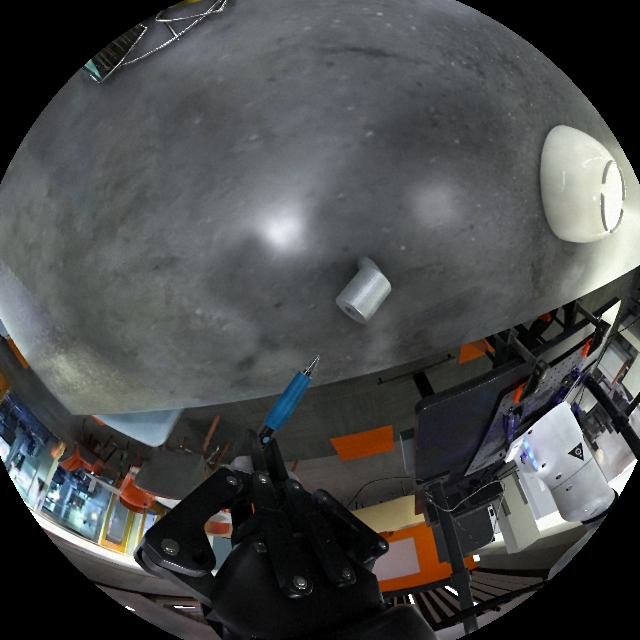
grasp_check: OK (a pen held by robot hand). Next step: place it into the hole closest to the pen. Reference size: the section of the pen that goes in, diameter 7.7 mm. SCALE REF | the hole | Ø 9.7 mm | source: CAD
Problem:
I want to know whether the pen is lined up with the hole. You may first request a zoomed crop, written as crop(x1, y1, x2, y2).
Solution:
crop(270, 270, 390, 390)
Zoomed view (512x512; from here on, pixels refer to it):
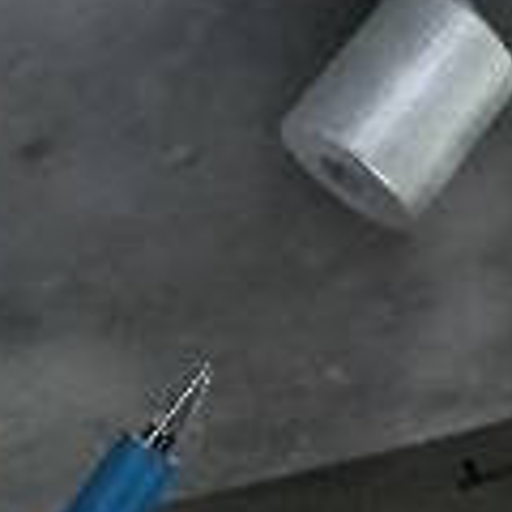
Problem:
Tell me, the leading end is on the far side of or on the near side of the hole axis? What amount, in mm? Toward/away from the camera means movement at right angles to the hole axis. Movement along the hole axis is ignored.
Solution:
Hard to tell from this view: probably between 5 mm to the near side and 6 mm to the far side. A closer look or another angle would help.
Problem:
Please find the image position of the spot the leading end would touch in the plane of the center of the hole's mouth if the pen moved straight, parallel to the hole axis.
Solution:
[354, 180]
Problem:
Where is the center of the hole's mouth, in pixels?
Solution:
[344, 177]
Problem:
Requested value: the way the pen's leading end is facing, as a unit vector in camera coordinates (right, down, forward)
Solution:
[0.55, -0.83, 0.15]
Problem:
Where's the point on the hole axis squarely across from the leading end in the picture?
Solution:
[198, 357]
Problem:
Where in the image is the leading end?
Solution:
[206, 363]
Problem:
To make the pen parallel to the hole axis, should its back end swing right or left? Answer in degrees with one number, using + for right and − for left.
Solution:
-6
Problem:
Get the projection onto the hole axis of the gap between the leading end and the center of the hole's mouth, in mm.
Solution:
35 mm
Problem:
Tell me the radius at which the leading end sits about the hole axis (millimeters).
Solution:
2 mm
